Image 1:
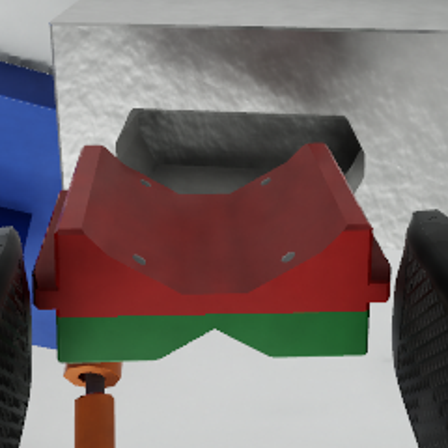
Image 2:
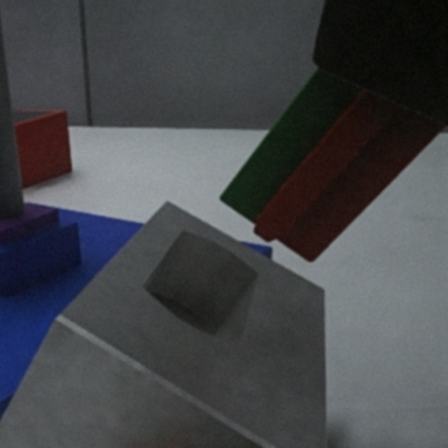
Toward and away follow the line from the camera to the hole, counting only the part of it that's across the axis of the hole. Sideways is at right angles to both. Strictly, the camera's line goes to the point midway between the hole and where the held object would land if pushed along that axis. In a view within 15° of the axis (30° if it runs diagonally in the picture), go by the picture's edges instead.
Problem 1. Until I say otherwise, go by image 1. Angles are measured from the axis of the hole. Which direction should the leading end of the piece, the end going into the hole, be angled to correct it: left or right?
right
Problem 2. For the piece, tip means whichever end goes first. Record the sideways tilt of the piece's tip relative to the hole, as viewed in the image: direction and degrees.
Left, 10°
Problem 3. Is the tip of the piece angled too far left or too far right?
Too far left
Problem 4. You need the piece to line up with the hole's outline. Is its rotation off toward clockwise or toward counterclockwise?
It's off toward clockwise.
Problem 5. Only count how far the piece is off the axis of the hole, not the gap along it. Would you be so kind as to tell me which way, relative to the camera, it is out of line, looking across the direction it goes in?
Toward the camera
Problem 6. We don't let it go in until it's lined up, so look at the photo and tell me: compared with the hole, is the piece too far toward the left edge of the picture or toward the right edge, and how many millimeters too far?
Toward the left edge, 3.2 mm
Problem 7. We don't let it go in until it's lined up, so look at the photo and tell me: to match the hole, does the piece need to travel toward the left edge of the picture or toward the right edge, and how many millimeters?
Toward the right edge, 3.2 mm
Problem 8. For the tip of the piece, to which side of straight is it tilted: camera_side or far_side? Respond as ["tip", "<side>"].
["tip", "far_side"]
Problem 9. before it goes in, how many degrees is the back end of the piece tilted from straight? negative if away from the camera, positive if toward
+9°
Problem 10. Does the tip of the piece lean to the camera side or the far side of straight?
It leans to the far side, by 9°.
